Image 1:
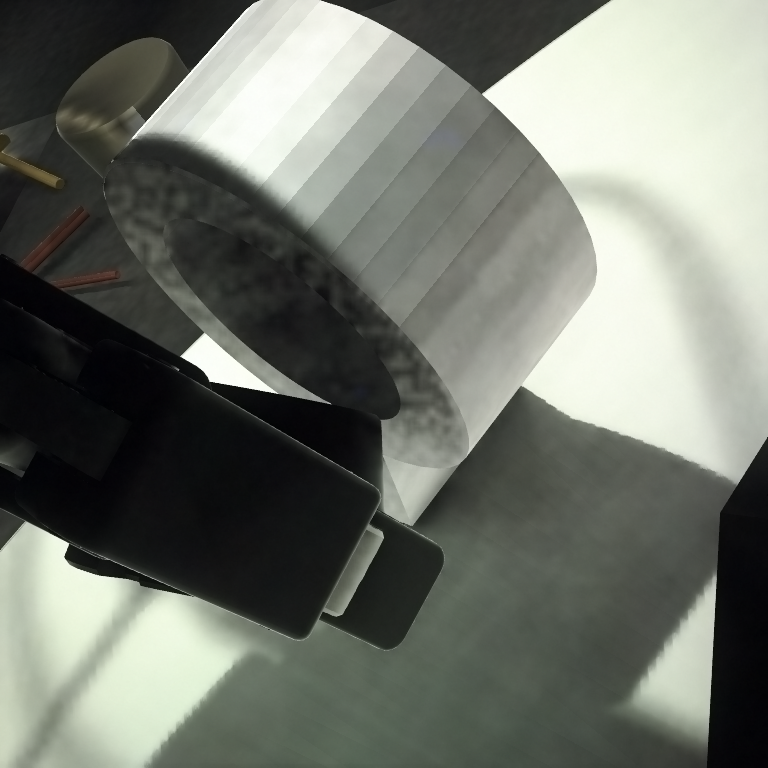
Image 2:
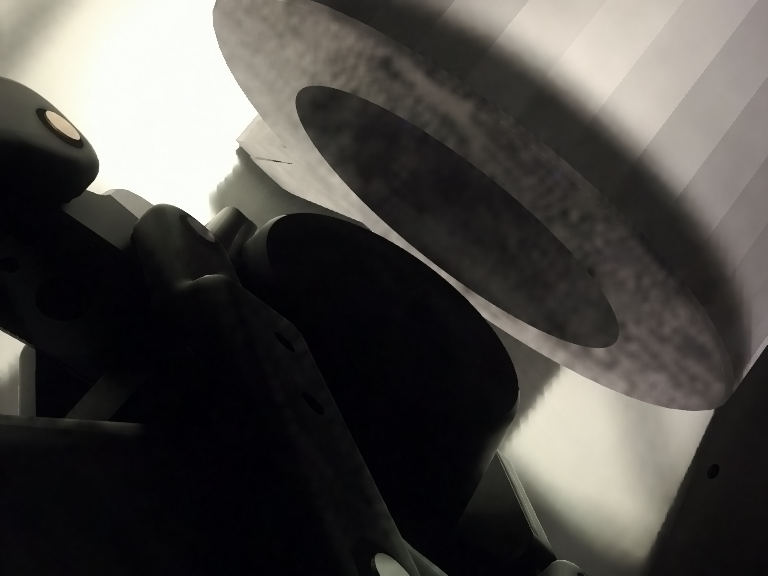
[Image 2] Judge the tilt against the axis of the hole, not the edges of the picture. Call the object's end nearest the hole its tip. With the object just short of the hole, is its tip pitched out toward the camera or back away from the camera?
Out toward the camera
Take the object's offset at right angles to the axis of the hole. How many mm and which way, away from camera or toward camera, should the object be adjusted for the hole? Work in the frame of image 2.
5.8 mm toward the camera.
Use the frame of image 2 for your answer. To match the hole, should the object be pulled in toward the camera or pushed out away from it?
Pulled in
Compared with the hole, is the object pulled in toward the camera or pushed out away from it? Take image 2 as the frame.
Pushed out
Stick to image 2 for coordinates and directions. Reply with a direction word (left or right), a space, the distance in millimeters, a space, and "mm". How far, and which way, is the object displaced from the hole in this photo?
right 1.6 mm
